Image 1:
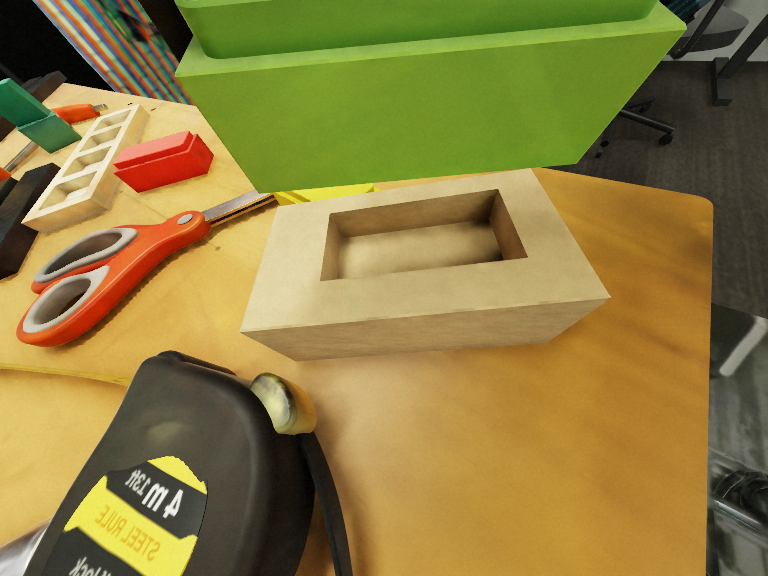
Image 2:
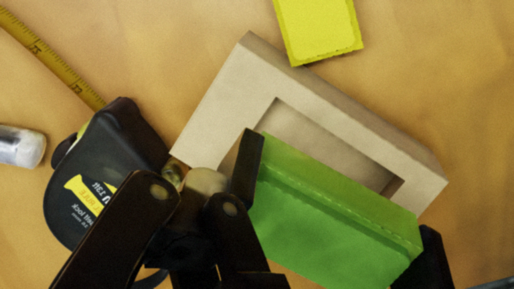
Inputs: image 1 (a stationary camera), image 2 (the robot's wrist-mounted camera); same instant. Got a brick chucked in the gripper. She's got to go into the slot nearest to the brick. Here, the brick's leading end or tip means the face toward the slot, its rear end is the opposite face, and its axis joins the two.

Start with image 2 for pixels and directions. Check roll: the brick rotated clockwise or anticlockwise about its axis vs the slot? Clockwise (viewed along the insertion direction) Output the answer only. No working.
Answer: anticlockwise
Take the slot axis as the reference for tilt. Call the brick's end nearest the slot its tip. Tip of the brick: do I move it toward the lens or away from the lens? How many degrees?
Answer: Away from the lens, 11°
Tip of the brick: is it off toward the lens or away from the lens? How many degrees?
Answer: Toward the lens, 11°
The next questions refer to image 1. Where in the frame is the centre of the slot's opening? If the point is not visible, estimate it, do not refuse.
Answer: (414, 232)
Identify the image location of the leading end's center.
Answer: (408, 127)
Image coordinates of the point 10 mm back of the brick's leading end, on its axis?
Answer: (411, 72)
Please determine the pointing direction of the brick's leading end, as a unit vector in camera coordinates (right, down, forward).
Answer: [0.04, 0.38, 0.92]
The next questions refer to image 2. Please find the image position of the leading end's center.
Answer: (316, 203)
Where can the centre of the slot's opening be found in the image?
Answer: (318, 168)
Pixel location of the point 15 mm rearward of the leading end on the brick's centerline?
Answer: (316, 230)
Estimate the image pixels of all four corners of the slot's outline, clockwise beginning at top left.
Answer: (275, 95), (405, 180), (358, 236), (233, 157)
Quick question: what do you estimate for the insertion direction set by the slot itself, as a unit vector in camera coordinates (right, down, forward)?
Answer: [0.11, -0.33, 0.94]
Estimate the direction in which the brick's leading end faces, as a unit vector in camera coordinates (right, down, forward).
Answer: [0.11, -0.50, 0.86]
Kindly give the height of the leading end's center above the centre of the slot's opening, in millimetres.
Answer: 33
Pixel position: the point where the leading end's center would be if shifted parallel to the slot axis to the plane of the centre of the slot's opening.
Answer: (317, 169)
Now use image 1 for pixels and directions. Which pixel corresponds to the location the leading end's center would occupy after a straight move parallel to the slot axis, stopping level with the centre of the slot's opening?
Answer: (413, 233)
